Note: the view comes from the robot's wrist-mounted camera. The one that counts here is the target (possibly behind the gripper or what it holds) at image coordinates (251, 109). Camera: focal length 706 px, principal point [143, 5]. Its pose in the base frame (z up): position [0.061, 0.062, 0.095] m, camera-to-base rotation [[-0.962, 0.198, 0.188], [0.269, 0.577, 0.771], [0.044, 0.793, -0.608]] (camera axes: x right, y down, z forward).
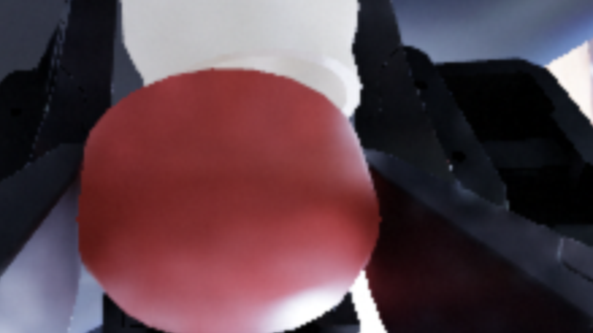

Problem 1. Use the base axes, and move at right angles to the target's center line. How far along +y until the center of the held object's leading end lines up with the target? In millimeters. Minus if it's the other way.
0.4
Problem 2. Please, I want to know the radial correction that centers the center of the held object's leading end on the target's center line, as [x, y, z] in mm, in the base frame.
[-6.3, 0.4, 0.0]
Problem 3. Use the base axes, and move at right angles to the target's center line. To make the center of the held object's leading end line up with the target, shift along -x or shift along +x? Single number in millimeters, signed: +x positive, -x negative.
-6.3
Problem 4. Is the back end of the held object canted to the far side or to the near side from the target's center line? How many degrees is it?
near side, 16°
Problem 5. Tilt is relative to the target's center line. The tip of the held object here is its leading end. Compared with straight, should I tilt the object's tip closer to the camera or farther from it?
Closer to the camera.
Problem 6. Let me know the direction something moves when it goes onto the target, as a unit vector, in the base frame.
[0.00, 0.00, -1.00]
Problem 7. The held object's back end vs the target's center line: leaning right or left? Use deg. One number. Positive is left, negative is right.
0
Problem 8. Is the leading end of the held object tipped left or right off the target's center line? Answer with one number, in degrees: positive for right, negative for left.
0
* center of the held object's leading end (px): [219, 171]
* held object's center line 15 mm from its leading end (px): [228, 259]
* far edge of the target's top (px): [256, 155]
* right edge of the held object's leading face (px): [360, 156]
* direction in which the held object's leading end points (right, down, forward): [0.01, -0.59, 0.80]
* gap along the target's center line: 9.7 mm
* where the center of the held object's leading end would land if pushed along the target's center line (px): [212, 114]
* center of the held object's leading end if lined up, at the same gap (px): [260, 166]
